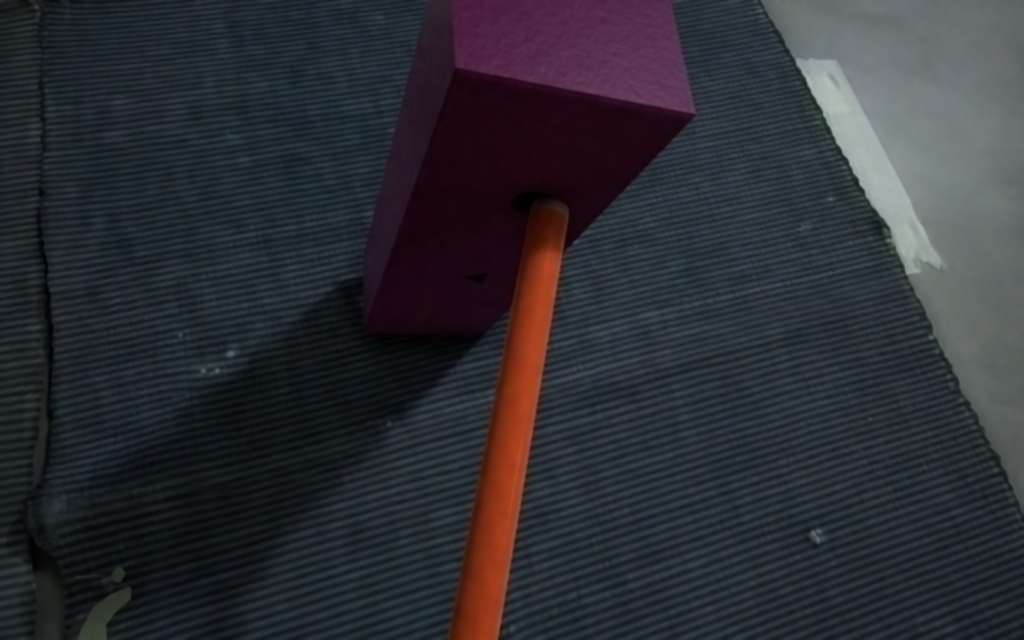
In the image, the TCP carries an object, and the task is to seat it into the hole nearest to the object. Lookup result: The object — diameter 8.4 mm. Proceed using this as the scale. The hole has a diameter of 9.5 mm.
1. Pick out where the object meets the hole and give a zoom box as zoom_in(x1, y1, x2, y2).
zoom_in(480, 150, 660, 330)
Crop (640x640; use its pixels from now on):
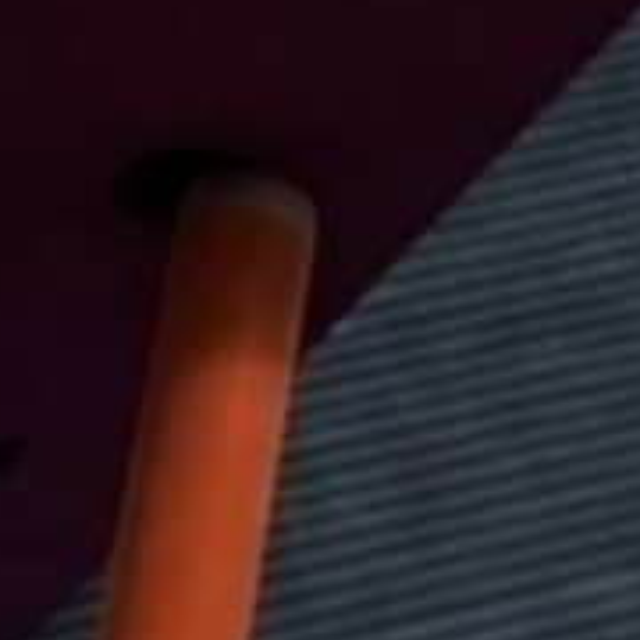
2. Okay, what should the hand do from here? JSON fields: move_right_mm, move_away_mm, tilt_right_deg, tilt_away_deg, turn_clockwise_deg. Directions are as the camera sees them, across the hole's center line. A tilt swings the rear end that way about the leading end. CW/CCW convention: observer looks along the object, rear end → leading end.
{"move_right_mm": -3.8, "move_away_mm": 1.4, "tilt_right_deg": 15, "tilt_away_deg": 2, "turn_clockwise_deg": 0}
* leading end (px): x=250, y=206
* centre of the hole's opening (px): x=185, y=186
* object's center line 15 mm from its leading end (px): x=210, y=426
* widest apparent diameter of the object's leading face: 137 px
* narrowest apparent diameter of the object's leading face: 71 px
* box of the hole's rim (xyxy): [109, 145, 261, 225]
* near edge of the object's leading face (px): x=247, y=169
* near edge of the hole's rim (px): x=179, y=146
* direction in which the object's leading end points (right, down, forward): [0.18, -0.93, 0.33]
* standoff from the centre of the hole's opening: 2.7 mm
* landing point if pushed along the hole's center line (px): x=245, y=168
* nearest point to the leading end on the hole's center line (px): x=189, y=225
